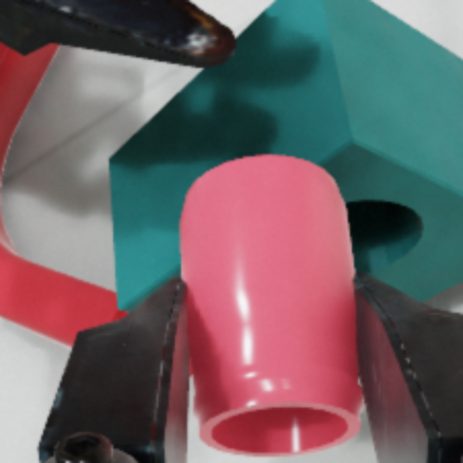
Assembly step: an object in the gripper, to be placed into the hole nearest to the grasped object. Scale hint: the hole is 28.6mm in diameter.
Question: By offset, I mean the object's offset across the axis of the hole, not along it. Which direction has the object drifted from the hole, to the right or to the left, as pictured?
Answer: It has drifted to the left.

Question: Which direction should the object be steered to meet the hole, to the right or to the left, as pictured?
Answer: It should be steered to the right.

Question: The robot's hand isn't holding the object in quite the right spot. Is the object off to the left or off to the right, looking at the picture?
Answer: It's off to the left.

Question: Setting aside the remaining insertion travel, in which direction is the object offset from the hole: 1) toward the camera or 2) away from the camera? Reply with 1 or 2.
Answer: 1

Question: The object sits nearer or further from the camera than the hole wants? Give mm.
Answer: Nearer, 24.4 mm.

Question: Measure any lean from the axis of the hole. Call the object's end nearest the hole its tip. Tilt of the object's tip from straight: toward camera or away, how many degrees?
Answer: Away, 2°

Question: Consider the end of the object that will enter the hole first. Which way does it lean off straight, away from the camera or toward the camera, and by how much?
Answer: Away from the camera, 2°

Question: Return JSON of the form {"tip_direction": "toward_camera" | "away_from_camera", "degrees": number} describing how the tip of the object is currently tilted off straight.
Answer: {"tip_direction": "away_from_camera", "degrees": 2}

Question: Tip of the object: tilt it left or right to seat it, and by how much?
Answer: Left by 4°
